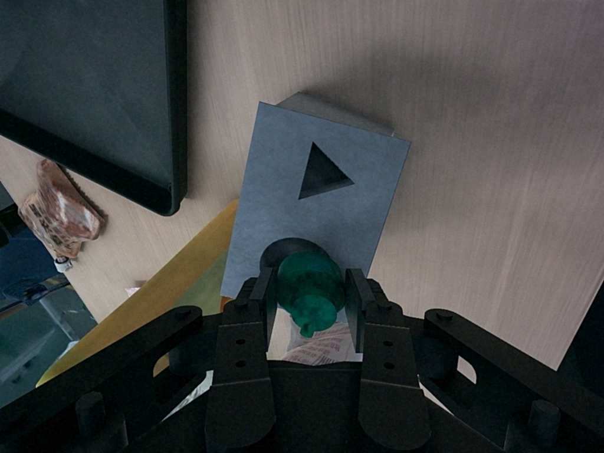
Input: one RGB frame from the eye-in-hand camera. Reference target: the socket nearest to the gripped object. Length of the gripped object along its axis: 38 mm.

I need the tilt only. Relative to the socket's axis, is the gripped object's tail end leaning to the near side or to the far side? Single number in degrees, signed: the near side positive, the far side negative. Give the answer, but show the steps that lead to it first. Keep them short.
Leading end at [310, 277]
30 mm back along its center line: [313, 306]
If it were straight, that would be at [312, 305]
The difference has a component of 0.8 px to the far side
At about 2.04 px/mm, that's 0.8 / 2.04 = 0.4 mm
Its tail end leans asin(0.4 / 30) = 1° that way, so its leading end points to the near side
Answer: -1
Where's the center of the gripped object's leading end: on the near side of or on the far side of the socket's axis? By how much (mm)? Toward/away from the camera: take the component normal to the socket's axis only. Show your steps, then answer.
Leading end at [310, 277], socket at [297, 268]
Gap along the axis ≈ 0.3 mm
Pushed straight in, it lands at [310, 277]
Its miss has a component of 8.7 px to the far side
Scale that way ≈ 1.75 px/mm
Offset = 8.7 / 1.75 = 5.0 mm
Answer: 5.0 mm to the far side
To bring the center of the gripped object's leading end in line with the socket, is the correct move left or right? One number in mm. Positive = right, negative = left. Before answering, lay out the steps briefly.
Leading end at [310, 277], socket at [297, 268]
Gap along the axis ≈ 0.3 mm
Pushed straight in, it lands at [310, 277]
Its miss has a component of 13.5 px right
Scale that way ≈ 1.89 px/mm
Offset = 13.5 / 1.89 = 7.1 mm
Answer: -7.1
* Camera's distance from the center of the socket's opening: 17.3 cm
